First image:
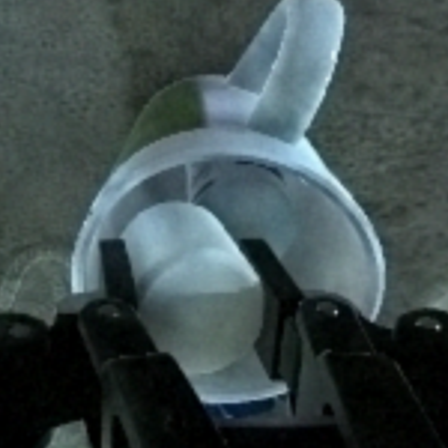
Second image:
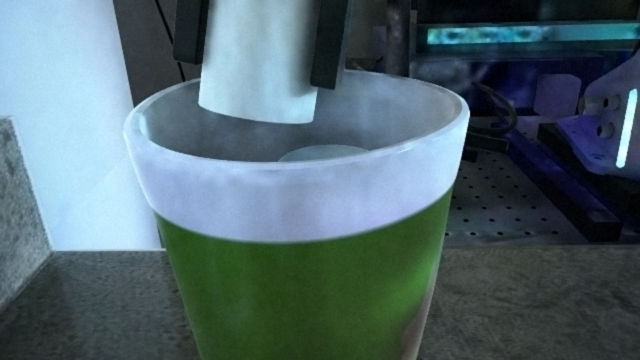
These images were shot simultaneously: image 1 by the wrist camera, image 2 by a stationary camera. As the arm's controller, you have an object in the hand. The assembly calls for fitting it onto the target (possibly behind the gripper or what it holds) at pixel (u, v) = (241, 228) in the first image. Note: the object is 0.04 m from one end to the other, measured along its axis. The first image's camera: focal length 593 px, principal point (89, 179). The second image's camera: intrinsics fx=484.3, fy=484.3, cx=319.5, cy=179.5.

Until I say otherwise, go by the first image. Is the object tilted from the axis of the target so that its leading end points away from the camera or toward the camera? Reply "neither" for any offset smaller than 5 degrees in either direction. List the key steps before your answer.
If it were straight, the object would be seen about 32° from end-on
It's seen about 23° from end-on
Its back end leans 32 - 23 = 9° toward the camera, so its leading end points away from the camera
Final answer: Away
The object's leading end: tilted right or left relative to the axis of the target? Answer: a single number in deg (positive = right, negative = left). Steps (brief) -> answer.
Leading end at (172, 254)
30 mm back along its center line: (190, 297)
If it were straight, that would be at (171, 316)
The difference has a component of 21.4 px right
At about 3.89 px/mm, that's 21.4 / 3.89 = 5.5 mm
Its back end leans asin(5.5 / 30) = 11° that way, so its leading end points left
Final answer: -11
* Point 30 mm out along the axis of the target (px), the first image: (251, 281)
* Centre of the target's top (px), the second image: (330, 162)
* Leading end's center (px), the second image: (256, 111)
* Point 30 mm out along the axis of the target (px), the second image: (328, 66)
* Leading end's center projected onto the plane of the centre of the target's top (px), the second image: (260, 161)
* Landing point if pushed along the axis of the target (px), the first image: (173, 227)
